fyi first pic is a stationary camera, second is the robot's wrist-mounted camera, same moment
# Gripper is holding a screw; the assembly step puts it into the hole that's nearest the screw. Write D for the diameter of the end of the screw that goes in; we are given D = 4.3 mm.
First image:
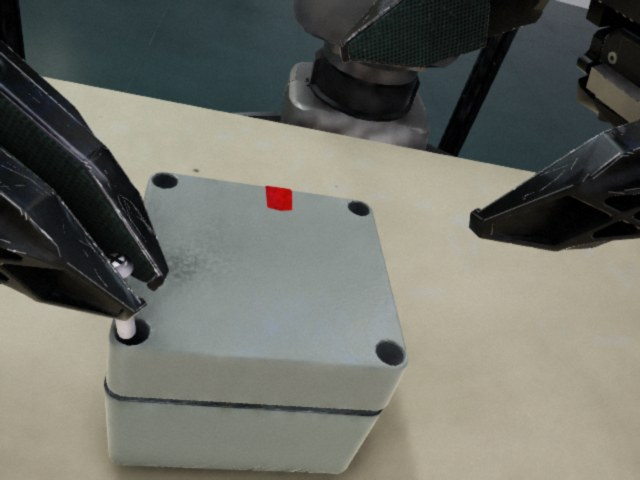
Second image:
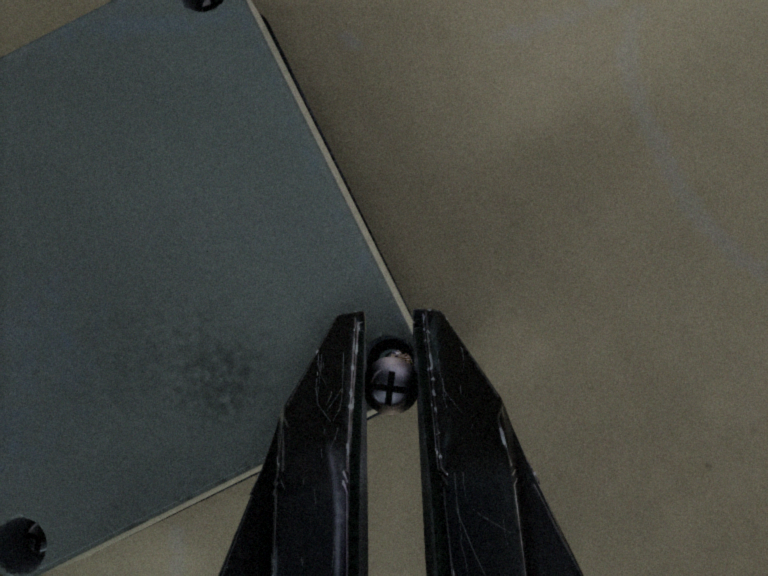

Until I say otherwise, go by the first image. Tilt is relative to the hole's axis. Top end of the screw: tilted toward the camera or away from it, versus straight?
Away

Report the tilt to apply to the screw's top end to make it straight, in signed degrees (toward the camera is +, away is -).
+4.2°

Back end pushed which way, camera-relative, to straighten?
Toward the camera.

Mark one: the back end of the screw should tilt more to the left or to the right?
right

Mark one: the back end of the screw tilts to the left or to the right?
left

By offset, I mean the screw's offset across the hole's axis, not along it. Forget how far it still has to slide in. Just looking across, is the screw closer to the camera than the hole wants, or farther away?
closer

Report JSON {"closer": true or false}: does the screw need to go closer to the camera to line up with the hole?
{"closer": false}

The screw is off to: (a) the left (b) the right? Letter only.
a

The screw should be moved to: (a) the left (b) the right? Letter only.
b
